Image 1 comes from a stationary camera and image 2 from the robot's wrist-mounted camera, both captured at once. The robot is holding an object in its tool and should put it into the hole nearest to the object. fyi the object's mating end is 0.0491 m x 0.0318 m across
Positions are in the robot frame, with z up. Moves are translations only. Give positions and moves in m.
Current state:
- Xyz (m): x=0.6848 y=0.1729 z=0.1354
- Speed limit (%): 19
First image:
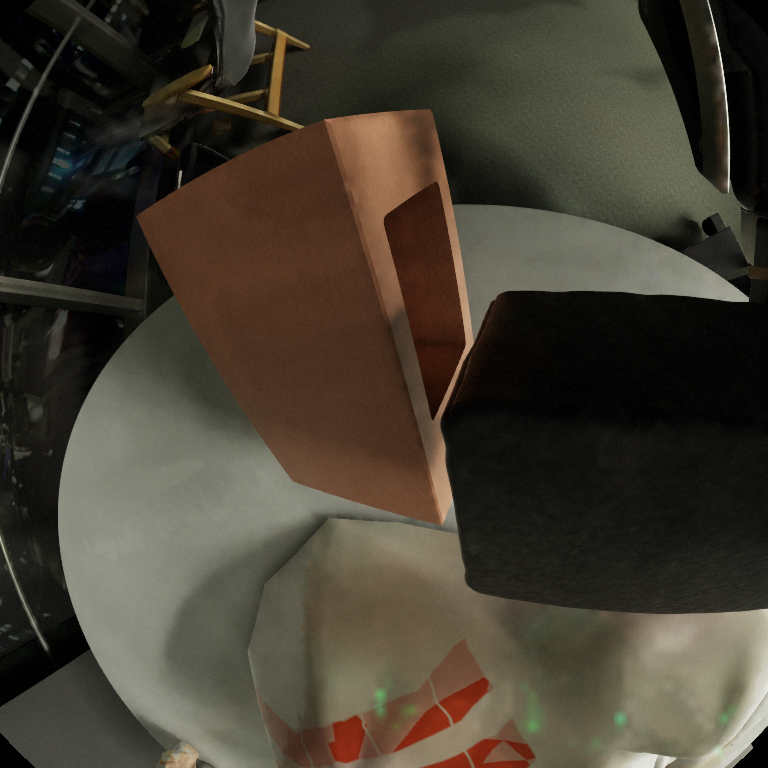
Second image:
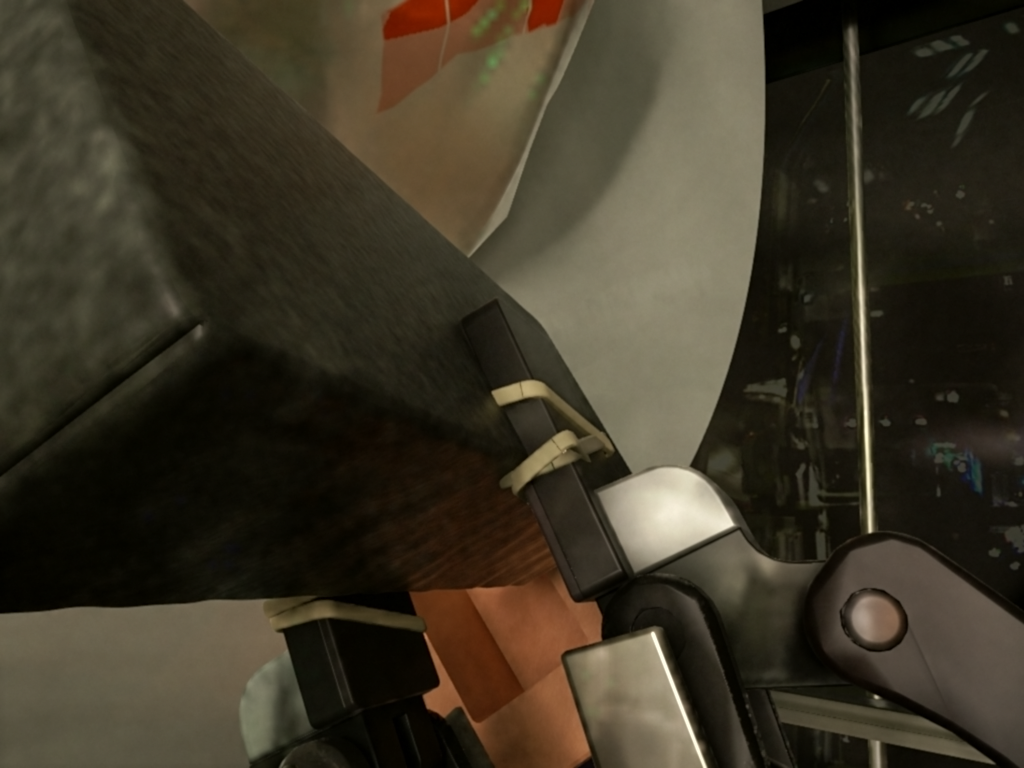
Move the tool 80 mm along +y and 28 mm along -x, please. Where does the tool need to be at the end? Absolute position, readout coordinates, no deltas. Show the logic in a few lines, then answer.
Now at x=0.6848 y=0.1729 z=0.1354
Move by x=-0.0280 y=0.0800 z=0.0000
x: 0.6848 - 0.0280 = 0.6568
y: 0.1729 + 0.0800 = 0.2529
z: 0.1354 + 0.0000 = 0.1354
Final answer: x=0.6568 y=0.2529 z=0.1354
